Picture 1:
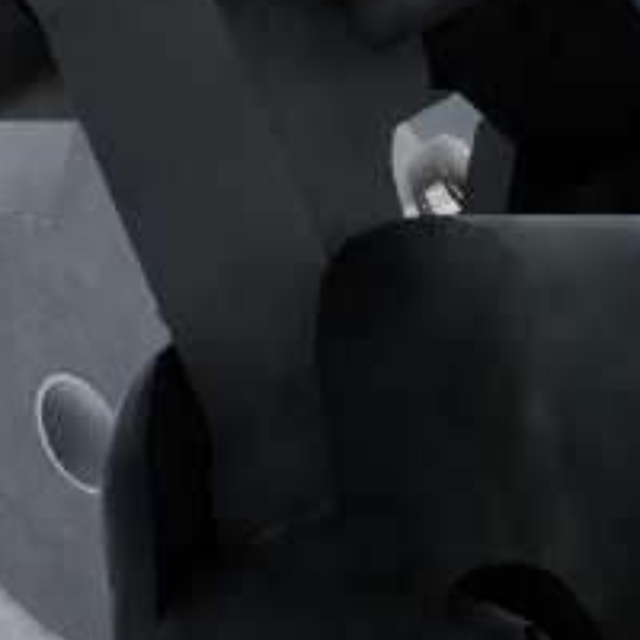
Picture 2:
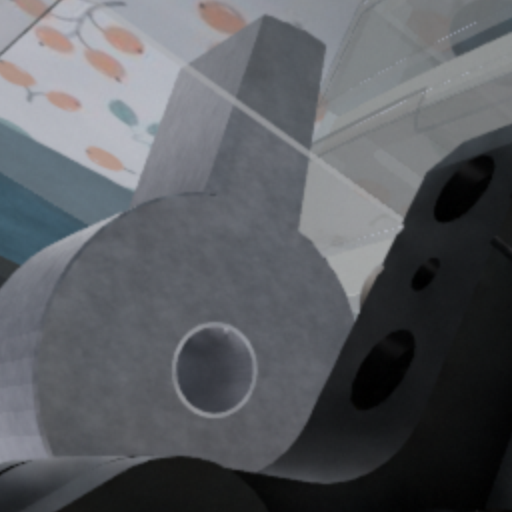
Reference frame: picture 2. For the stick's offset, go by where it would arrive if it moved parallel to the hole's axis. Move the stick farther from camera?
Yes
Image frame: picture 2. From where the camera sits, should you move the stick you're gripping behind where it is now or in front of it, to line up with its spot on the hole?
Behind
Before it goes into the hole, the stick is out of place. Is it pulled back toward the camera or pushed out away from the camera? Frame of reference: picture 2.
Pulled back
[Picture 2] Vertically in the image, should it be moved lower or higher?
Lower
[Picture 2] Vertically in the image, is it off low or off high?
High
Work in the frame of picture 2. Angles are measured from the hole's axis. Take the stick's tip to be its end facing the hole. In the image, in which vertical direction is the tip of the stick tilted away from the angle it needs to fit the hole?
Down
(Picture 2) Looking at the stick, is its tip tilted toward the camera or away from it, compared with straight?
toward
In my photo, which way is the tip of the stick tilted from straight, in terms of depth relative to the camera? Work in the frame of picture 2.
Toward the camera
